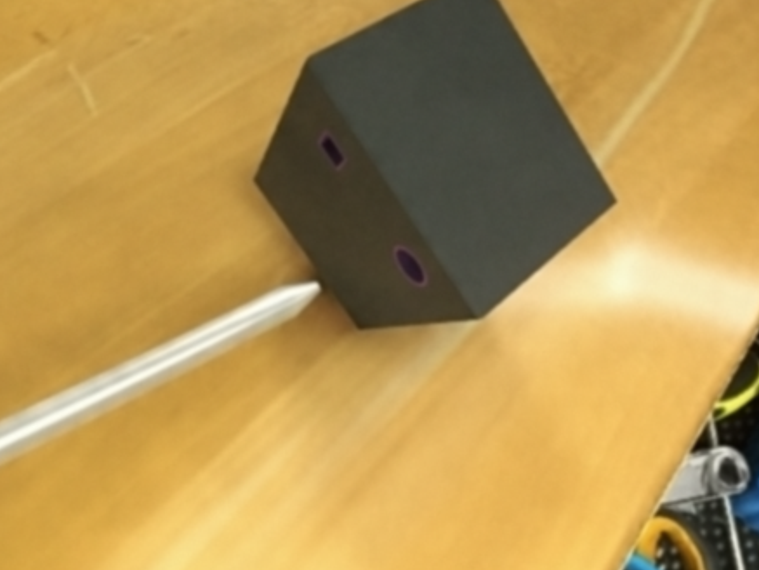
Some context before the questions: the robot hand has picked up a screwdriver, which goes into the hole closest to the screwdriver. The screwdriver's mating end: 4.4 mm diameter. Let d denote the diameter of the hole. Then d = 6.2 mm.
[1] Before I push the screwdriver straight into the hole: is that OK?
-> Not yet. Tilt the screwdriver's rear end 9° toward the bottom of the picture and 2° away from the viewer, pivoting on its leading end. Shift the screwdriver 5.6 mm toward the bottom of the picture and 2.5 mm away from the viewer. Then guide it straight in.
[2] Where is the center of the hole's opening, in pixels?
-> (409, 266)
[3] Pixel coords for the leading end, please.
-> (317, 286)
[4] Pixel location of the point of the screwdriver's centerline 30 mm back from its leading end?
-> (90, 399)
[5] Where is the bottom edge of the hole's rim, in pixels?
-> (421, 282)
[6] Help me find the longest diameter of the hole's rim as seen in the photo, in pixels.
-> 41 px
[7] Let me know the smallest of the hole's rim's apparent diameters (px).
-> 16 px
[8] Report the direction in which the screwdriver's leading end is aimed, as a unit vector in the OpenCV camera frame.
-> [0.80, -0.43, 0.41]
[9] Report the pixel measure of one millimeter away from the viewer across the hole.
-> 2.6
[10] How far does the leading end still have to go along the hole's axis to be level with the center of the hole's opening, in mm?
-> 14.1 mm
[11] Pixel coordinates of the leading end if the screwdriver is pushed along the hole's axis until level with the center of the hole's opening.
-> (393, 232)
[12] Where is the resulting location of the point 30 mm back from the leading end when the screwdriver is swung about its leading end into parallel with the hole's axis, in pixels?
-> (114, 431)
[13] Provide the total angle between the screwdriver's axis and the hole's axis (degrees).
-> 9°
